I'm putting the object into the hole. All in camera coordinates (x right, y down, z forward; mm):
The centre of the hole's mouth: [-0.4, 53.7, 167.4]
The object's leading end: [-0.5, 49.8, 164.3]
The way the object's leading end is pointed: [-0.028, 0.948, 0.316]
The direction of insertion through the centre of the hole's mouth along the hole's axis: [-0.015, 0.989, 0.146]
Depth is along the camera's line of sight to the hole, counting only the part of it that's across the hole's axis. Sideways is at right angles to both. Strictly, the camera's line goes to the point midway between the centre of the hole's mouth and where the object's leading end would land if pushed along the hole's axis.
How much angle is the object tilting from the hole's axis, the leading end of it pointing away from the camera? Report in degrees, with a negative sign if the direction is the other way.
10
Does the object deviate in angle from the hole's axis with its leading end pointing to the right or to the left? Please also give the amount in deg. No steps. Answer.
Left, 1 degree
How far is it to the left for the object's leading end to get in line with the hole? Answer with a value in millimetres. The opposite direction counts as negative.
0
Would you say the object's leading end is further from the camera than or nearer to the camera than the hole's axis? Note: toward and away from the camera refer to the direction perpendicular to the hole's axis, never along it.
Nearer
